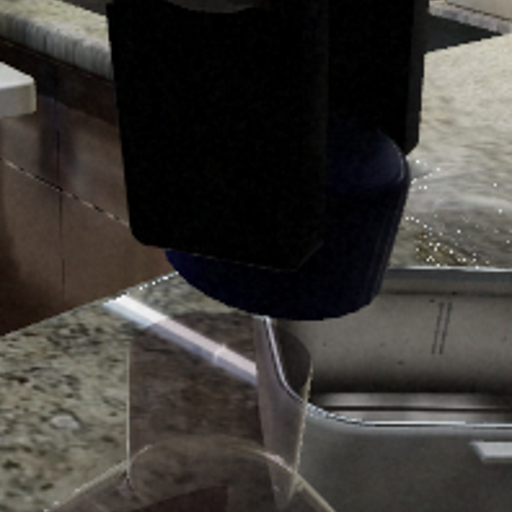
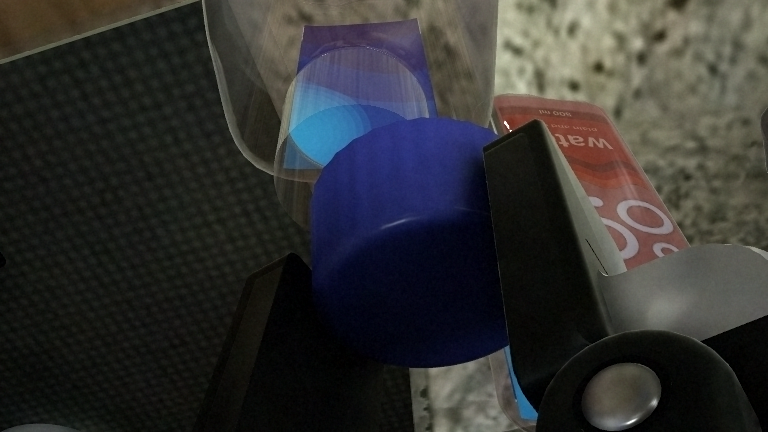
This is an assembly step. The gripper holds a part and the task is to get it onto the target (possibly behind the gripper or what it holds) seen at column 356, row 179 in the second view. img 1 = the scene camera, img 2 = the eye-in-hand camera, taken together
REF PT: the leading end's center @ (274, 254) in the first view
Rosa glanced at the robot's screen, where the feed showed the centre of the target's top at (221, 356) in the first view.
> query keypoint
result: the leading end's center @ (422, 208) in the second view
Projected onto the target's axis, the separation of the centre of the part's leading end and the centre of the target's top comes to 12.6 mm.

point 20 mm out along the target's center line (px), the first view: (231, 222)
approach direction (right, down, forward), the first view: [-0.09, 0.81, 0.59]
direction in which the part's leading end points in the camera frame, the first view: [-0.18, 0.73, 0.65]
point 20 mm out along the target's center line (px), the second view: (357, 261)
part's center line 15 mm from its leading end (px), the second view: (435, 291)
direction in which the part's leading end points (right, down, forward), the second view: [-0.06, -0.69, 0.72]
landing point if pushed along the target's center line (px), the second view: (415, 161)
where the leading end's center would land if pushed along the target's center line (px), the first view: (266, 333)
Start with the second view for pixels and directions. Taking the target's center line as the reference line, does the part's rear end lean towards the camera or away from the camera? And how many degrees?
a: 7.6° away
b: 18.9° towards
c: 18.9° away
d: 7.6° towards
a
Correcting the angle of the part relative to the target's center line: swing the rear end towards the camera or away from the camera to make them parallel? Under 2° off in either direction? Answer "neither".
towards
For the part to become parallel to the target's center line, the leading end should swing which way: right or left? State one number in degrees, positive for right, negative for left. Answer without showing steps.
1.2
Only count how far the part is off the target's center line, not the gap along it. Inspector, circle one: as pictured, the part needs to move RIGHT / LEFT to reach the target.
Left
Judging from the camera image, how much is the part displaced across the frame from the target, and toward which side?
9.3 mm toward the right
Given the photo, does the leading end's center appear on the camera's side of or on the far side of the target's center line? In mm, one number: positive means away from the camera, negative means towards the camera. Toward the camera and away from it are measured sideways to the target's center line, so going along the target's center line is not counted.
-2.5
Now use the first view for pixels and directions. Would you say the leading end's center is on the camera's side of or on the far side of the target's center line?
far side
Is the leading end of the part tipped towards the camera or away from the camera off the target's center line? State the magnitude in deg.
away, 5.4°
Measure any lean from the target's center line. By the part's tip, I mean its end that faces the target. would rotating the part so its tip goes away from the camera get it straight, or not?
no
